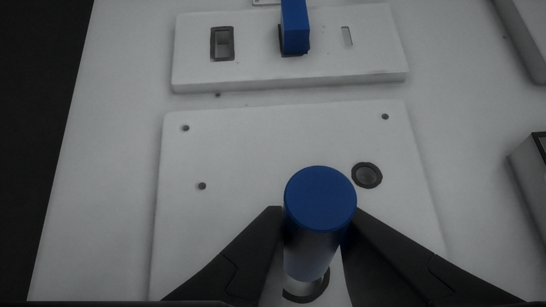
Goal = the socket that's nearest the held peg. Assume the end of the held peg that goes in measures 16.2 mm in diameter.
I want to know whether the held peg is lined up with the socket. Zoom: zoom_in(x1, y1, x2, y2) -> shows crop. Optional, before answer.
zoom_in(210, 127, 390, 307)
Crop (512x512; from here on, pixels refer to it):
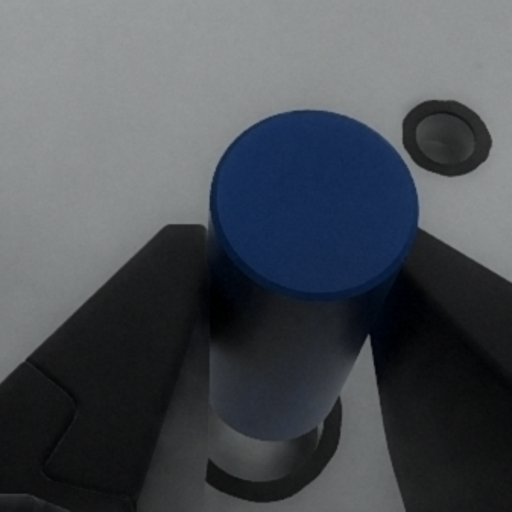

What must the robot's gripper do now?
It's lined up and straight, so slide it straight in.
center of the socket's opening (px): (257, 412)
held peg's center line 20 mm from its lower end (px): (283, 316)
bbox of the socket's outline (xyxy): [191, 348, 323, 481]
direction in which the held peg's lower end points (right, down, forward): [0.00, 0.49, 0.87]
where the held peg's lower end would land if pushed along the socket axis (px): (260, 410)
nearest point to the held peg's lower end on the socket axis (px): (266, 372)
